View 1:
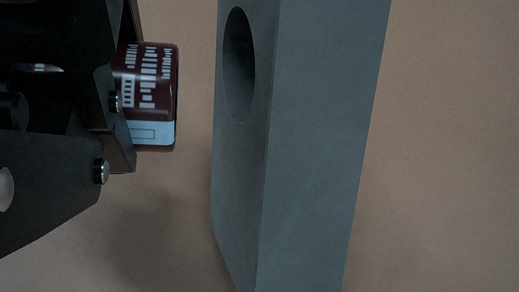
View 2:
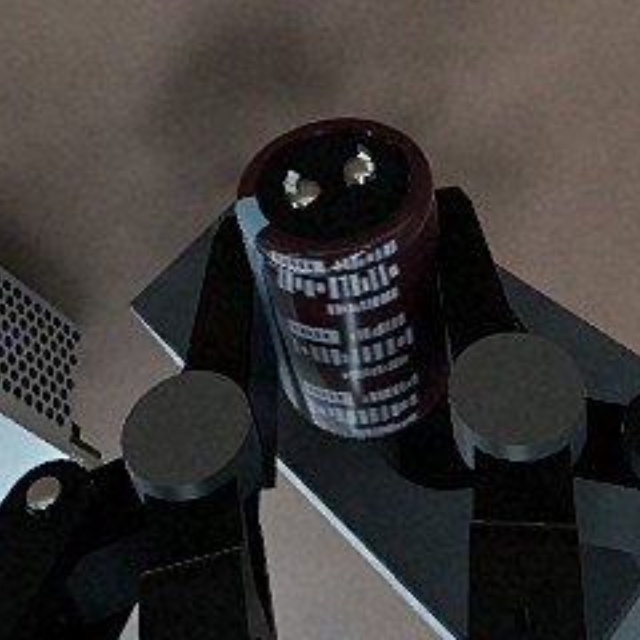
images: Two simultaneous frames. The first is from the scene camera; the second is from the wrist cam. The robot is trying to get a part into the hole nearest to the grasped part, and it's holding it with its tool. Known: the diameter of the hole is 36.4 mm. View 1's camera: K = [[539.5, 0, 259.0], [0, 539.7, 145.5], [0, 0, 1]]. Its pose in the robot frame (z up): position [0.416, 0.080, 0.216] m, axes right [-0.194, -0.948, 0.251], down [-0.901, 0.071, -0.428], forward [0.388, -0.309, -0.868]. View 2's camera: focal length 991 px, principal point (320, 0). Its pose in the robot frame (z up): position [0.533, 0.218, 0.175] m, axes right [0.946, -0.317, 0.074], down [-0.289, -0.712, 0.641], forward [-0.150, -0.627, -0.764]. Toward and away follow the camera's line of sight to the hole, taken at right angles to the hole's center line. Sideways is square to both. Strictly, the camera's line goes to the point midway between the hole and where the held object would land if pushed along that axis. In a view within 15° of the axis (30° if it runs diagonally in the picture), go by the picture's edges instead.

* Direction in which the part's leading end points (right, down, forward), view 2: [0.15, 0.82, 0.55]
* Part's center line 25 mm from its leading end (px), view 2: (349, 269)
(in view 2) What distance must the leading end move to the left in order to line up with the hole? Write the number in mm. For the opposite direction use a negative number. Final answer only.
-11.2
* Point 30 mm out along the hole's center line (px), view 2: (413, 315)
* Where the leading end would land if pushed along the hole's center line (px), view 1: (244, 95)
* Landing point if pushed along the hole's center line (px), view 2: (397, 412)
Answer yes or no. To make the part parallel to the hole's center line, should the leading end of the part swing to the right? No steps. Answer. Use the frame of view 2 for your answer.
Yes
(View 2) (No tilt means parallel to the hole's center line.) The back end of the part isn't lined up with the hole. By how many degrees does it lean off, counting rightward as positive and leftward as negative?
+12.2°
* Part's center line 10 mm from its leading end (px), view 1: (141, 97)
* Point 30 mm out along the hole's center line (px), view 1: (139, 68)
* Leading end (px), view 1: (176, 99)
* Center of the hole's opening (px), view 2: (452, 394)
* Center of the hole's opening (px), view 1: (237, 66)
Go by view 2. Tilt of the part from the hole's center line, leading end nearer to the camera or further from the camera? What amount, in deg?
3.3° nearer
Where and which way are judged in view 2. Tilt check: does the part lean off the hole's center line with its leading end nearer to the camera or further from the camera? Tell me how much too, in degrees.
3.3° nearer
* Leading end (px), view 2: (367, 361)
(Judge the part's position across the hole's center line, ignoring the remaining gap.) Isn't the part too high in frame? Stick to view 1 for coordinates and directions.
No
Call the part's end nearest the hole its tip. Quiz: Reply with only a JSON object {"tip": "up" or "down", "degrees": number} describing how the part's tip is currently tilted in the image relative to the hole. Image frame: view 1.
{"tip": "down", "degrees": 5.3}
